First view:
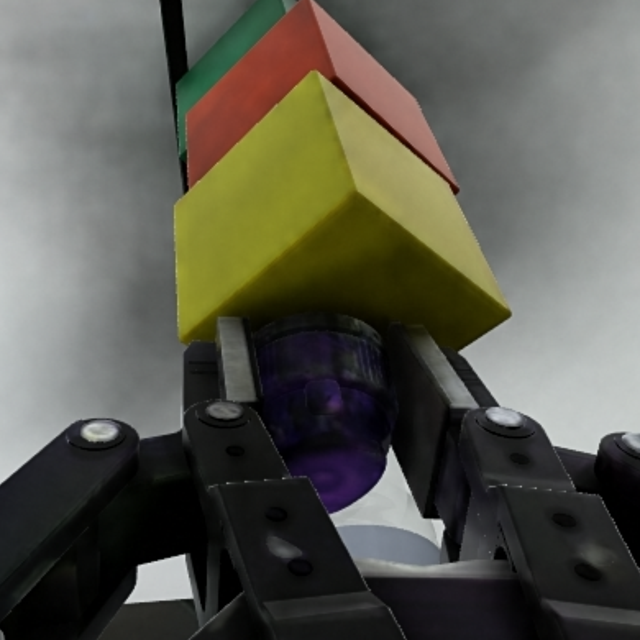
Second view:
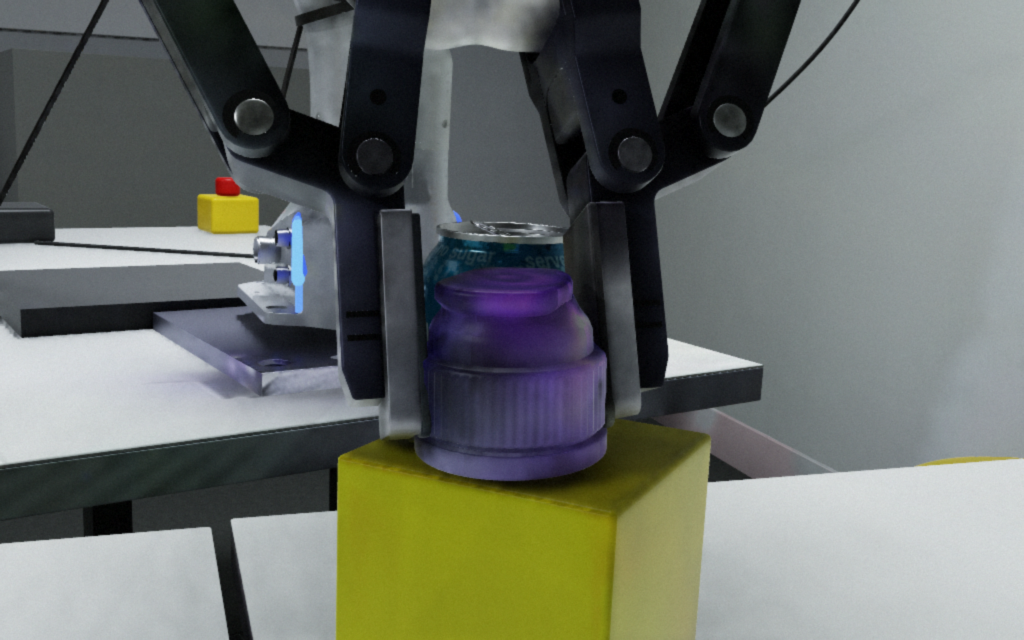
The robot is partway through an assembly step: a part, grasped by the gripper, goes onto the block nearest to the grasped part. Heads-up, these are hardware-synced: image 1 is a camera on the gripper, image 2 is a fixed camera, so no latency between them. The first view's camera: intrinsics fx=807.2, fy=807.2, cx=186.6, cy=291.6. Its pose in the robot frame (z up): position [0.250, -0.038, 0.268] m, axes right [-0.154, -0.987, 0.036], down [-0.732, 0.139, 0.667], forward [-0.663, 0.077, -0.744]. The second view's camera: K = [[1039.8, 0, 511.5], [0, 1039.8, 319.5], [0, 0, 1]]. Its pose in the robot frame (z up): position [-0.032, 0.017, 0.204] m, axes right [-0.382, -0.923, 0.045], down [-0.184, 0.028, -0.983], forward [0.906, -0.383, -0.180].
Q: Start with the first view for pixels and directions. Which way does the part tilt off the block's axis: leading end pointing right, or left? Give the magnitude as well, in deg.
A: right, 3.2 degrees
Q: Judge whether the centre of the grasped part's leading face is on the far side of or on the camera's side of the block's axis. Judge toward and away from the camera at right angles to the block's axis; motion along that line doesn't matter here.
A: far side
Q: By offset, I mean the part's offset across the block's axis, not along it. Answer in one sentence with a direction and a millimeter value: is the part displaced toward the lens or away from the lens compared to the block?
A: It is displaced 6 mm away from the lens.
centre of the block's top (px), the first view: (345, 329)
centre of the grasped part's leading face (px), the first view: (311, 364)
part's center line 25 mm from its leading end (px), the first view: (324, 463)
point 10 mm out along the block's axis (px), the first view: (354, 365)
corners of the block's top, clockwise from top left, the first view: (176, 343), (355, 189), (516, 316), (337, 435)
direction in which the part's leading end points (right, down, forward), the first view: [0.01, -0.69, 0.73]
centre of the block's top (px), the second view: (535, 443)
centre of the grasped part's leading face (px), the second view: (510, 446)
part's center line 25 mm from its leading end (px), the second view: (510, 299)
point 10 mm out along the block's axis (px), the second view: (538, 388)
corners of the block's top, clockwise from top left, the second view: (334, 453), (479, 393), (713, 433), (616, 515)
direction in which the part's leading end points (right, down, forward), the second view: [0.00, 0.98, 0.22]
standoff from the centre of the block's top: 2 mm
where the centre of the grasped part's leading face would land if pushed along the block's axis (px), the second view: (510, 458)
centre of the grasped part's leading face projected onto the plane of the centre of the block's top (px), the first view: (310, 357)
